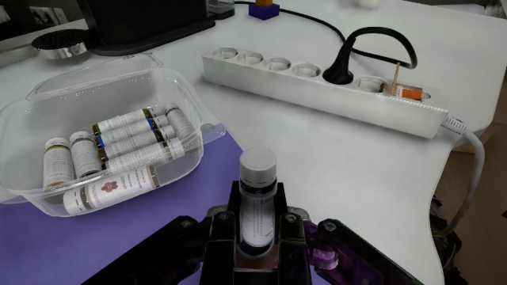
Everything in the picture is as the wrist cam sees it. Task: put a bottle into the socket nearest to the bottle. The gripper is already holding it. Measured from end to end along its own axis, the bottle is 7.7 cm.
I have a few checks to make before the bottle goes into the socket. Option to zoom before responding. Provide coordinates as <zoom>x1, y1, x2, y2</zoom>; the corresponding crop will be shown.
<zoom>150, 120, 310, 280</zoom>
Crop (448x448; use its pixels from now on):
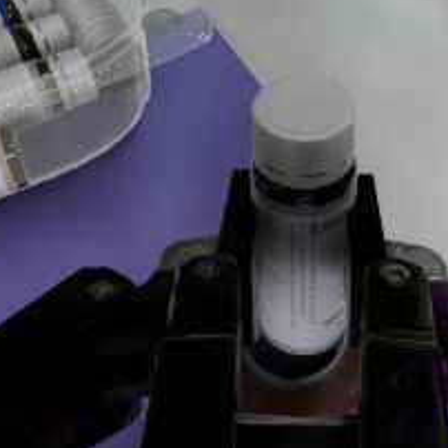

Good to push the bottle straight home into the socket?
Not yet. Tilt the bottle's rear end 6.7 deg nearer to the camera, pivoting on its leading end. Shift the bottle 2.3 mm to the left. Then push it straight in.

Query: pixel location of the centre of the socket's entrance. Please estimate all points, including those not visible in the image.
(294, 328)

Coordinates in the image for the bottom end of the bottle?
(303, 322)

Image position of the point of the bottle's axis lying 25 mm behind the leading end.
(303, 264)

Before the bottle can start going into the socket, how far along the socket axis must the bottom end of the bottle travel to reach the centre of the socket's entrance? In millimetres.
2.2 mm

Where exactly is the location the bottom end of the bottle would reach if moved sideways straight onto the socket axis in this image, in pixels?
(294, 324)

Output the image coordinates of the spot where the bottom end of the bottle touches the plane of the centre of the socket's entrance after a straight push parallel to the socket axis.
(303, 326)

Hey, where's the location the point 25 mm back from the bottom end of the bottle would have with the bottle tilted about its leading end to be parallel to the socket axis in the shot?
(304, 274)
